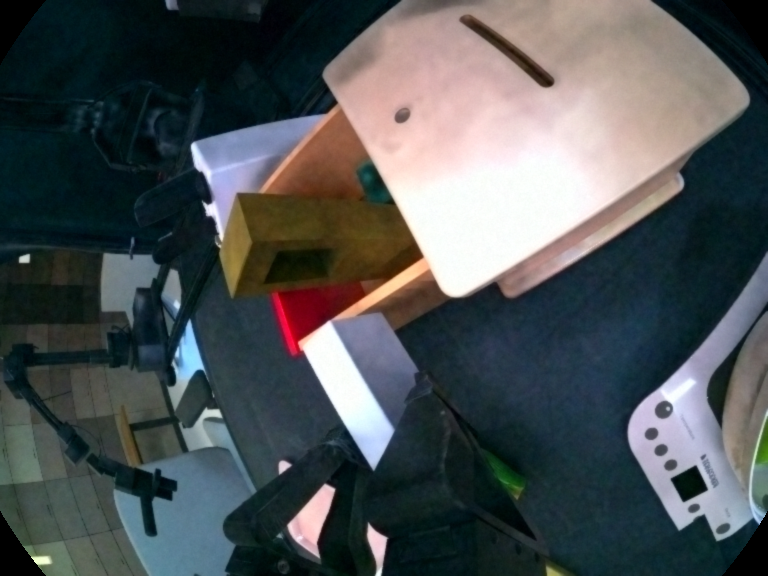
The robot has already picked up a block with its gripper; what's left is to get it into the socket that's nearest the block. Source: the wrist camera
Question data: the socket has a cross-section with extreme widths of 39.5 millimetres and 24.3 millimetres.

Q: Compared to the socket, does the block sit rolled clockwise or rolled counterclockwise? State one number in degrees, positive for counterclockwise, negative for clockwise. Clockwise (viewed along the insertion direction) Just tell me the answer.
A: -12
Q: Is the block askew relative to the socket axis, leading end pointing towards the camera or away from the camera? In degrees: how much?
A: 0 degrees
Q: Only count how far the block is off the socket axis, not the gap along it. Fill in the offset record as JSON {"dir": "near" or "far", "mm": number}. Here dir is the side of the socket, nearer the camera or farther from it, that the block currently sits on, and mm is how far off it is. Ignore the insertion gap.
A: {"dir": "far", "mm": 4.5}
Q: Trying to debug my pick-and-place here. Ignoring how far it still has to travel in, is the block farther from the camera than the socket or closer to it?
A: Farther
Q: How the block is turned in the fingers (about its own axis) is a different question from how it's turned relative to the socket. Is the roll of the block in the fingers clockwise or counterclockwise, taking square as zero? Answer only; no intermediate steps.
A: counterclockwise
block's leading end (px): (343, 328)
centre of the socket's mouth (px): (307, 265)
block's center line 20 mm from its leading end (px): (366, 366)
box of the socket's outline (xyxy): [262, 247, 351, 284]
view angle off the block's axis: 74 degrees
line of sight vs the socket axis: 60 degrees
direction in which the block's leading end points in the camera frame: [-0.52, -0.79, 0.32]
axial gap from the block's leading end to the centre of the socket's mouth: 34.1 mm
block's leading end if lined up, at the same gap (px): (337, 328)
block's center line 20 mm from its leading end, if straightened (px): (363, 368)
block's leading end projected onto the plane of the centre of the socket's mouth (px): (314, 267)
